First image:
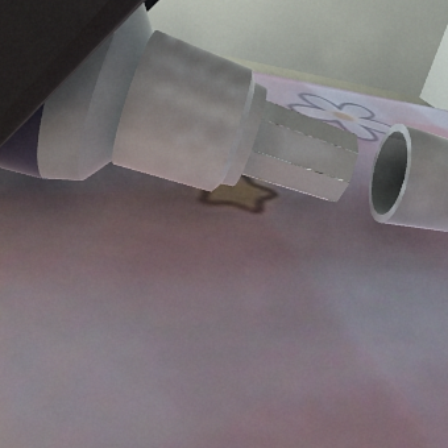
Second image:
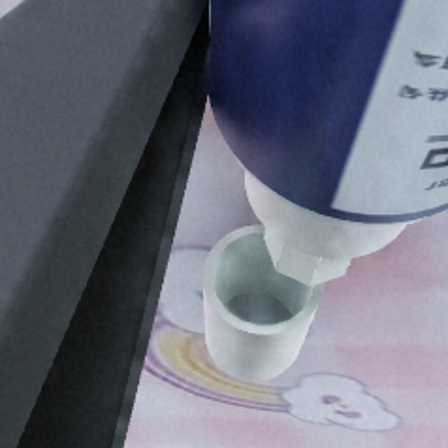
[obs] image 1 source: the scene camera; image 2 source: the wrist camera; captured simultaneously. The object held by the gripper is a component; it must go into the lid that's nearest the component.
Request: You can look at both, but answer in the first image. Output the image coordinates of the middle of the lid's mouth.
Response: (388,172)

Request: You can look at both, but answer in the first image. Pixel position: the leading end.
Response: (342,168)

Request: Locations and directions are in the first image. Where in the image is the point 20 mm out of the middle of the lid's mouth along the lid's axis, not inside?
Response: (277,147)

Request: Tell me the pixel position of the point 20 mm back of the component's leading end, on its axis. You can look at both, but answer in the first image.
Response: (235,131)

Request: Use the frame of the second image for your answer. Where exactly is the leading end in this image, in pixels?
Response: (310,240)

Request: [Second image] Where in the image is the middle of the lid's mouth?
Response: (264,277)

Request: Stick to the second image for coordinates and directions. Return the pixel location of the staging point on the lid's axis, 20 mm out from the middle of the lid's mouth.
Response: (275,208)

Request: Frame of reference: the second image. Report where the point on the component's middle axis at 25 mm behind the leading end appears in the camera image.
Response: (337,162)

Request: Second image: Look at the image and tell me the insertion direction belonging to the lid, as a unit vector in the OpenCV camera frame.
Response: [-0.12, 0.60, 0.79]

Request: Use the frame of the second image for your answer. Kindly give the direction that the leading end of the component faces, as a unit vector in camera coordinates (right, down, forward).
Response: [-0.12, 0.51, 0.85]

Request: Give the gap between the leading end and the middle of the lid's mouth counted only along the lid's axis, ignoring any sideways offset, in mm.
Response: 6.5

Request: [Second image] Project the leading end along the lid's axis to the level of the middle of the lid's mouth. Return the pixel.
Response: (305,261)

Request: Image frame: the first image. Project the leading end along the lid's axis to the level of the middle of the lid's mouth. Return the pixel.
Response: (374,175)

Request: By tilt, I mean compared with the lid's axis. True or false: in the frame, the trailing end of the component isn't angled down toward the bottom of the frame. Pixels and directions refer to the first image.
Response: True

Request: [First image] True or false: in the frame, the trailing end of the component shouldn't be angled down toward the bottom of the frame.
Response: False

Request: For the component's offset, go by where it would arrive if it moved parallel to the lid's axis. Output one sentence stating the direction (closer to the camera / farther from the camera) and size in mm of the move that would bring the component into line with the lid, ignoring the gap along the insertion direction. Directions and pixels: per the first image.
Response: Move it 7.0 mm closer to the camera.

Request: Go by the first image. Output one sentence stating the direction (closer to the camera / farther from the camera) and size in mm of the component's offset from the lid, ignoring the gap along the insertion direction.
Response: The component is 7.0 mm farther from the camera.

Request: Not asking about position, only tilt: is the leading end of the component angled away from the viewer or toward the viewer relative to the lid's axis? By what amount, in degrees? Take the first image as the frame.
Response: 2° away

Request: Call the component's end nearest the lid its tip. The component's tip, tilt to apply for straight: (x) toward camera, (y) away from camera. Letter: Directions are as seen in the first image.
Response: x
